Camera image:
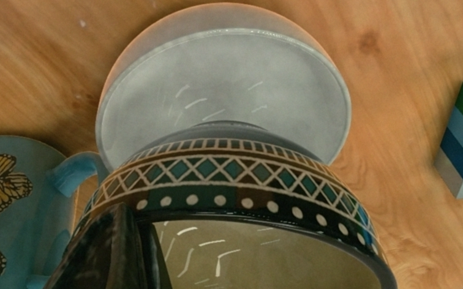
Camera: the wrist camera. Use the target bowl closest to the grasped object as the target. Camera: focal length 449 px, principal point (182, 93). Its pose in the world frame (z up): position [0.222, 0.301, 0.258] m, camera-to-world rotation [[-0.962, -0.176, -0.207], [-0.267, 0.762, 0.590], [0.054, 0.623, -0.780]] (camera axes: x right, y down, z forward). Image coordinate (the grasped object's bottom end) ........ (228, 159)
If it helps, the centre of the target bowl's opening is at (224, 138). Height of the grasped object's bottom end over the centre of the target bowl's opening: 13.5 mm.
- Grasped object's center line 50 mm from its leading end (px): (223, 271)
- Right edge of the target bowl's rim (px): (346, 118)
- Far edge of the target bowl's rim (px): (237, 211)
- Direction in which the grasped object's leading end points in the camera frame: [0.11, -0.70, 0.70]
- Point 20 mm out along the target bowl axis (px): (229, 171)
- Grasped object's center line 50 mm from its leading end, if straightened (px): (246, 264)
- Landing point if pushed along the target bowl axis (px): (224, 138)
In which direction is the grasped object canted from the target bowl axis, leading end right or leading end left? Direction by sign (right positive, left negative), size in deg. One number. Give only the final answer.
+10
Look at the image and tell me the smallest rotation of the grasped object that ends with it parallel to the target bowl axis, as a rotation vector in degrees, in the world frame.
[9, -7, 0]
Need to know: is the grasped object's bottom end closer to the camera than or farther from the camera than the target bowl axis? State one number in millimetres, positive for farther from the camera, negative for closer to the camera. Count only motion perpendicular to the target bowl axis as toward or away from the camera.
0
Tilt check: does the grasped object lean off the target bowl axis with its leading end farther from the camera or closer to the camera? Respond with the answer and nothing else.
Closer
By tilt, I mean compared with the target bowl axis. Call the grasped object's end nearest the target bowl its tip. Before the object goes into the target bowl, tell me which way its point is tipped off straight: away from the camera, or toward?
Toward
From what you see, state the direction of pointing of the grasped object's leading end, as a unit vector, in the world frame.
[-0.12, -0.15, -0.98]
